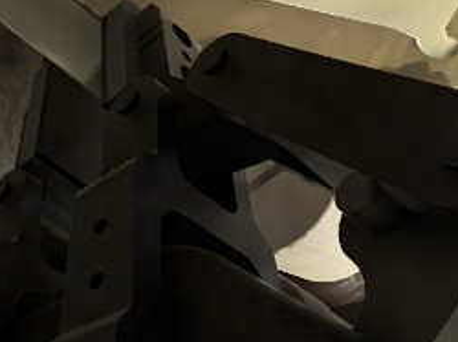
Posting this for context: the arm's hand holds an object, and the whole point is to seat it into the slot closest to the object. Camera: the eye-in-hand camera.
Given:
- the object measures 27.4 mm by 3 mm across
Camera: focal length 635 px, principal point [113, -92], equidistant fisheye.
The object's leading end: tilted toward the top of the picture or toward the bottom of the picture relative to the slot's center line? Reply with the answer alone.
Down
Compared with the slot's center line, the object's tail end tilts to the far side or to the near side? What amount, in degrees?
0°
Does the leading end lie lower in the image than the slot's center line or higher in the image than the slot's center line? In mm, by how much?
2.0 mm lower
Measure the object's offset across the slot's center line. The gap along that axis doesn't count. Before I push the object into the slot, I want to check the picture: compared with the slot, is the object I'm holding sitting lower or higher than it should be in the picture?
lower
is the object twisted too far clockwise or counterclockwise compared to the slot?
counterclockwise
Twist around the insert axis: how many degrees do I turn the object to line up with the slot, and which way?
9°, clockwise
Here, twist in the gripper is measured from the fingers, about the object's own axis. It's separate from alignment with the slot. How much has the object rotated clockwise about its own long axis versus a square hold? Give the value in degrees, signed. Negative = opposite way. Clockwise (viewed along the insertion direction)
-7
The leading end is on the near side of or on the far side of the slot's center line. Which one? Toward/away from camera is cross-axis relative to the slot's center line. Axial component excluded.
Near side
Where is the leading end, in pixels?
[261, 177]
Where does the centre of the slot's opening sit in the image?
[269, 174]
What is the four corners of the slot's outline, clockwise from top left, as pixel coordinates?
[233, 192], [303, 143], [307, 153], [236, 202]
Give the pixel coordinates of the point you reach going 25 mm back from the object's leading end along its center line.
[210, 140]
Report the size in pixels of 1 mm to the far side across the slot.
2.3
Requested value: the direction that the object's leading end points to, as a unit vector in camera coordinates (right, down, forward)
[0.69, 0.64, 0.34]
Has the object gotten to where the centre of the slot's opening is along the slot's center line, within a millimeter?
No
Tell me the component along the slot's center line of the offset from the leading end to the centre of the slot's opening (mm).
6.7
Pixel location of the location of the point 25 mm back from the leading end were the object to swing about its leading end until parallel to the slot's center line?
[205, 147]
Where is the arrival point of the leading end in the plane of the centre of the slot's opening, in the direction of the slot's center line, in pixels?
[274, 184]
